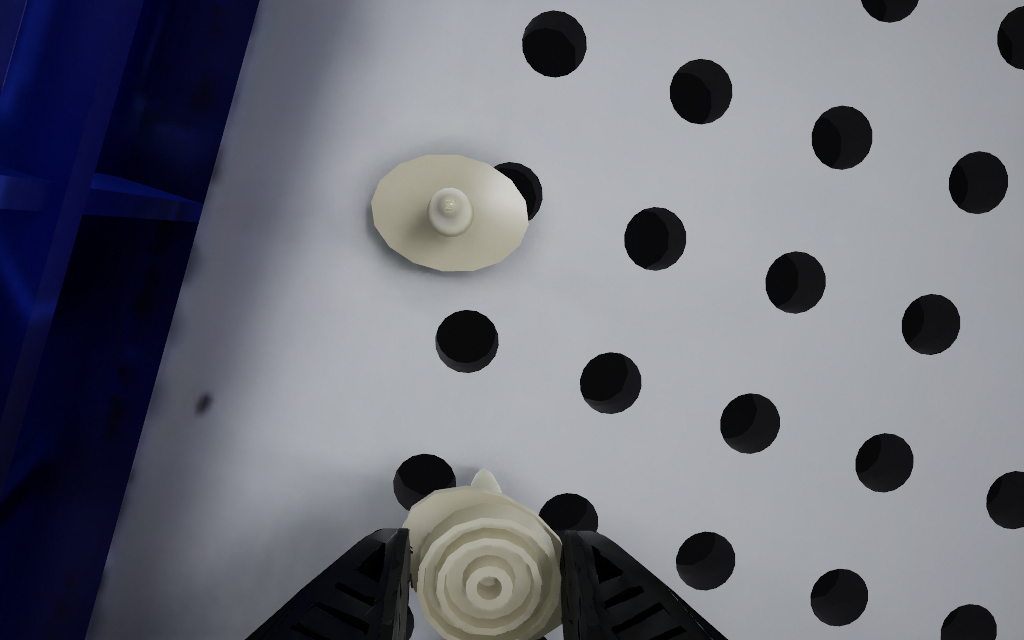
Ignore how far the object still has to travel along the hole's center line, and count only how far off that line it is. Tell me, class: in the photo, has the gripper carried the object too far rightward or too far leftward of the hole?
It has carried it too far rightward.

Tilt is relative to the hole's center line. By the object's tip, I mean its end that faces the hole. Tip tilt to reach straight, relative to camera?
5° away from the camera.

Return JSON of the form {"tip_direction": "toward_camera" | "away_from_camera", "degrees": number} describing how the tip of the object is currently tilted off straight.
{"tip_direction": "toward_camera", "degrees": 5}

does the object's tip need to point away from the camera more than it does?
yes

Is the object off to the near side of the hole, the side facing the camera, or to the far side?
near

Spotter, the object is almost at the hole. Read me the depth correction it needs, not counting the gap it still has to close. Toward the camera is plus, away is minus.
-3.2 mm

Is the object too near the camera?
Yes
